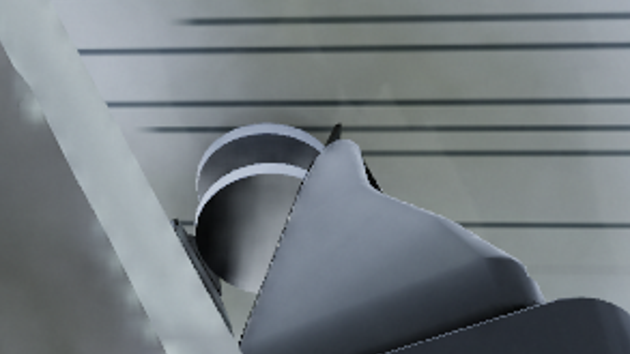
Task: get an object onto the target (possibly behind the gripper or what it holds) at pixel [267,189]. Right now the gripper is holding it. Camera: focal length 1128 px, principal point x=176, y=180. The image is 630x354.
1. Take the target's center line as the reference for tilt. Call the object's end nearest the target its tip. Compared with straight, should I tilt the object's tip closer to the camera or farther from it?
Closer to the camera.

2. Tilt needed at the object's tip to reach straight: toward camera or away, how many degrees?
Toward, 5.0°

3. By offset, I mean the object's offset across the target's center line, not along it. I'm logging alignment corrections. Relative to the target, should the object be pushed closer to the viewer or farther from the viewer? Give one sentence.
It should be pushed farther from the viewer.

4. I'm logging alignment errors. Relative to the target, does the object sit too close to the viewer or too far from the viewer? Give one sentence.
It sits too close to the viewer.
